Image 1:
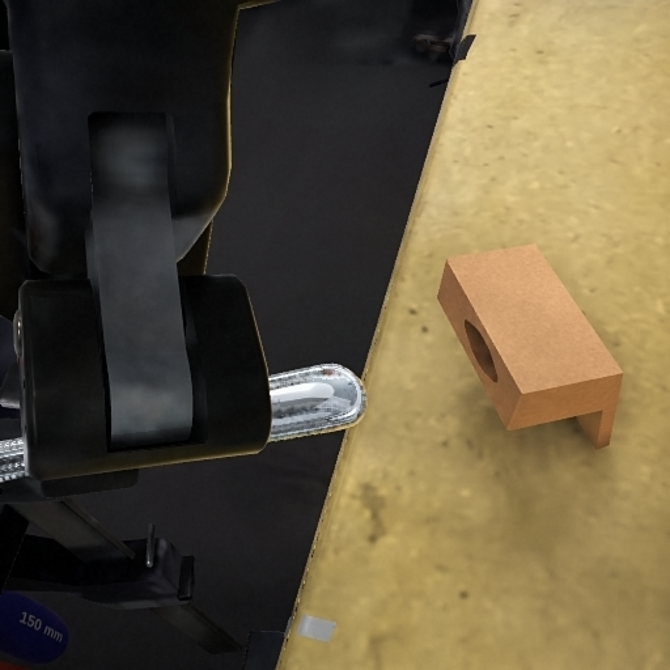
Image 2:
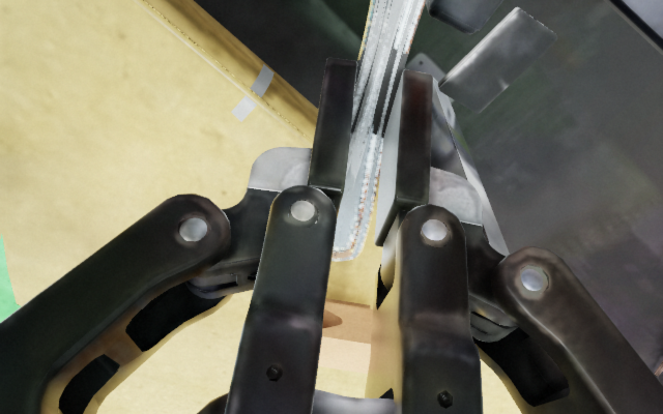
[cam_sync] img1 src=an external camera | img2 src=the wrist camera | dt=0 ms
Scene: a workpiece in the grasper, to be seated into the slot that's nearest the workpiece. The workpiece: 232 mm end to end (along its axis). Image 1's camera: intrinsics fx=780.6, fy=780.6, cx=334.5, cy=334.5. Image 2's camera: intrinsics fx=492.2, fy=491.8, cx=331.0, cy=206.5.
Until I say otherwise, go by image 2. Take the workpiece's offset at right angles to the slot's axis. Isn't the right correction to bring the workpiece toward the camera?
Yes
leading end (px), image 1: [365, 389]
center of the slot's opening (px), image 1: [480, 350]
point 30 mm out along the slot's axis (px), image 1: [374, 370]
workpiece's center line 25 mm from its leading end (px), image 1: [272, 407]
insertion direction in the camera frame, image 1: [0.95, -0.17, 0.24]
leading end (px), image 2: [329, 258]
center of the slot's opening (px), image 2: [315, 317]
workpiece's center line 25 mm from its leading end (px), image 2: [340, 215]
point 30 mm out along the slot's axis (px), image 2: [327, 277]
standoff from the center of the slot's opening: 3.18 cm
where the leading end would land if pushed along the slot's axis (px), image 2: [317, 302]
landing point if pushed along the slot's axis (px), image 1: [475, 367]
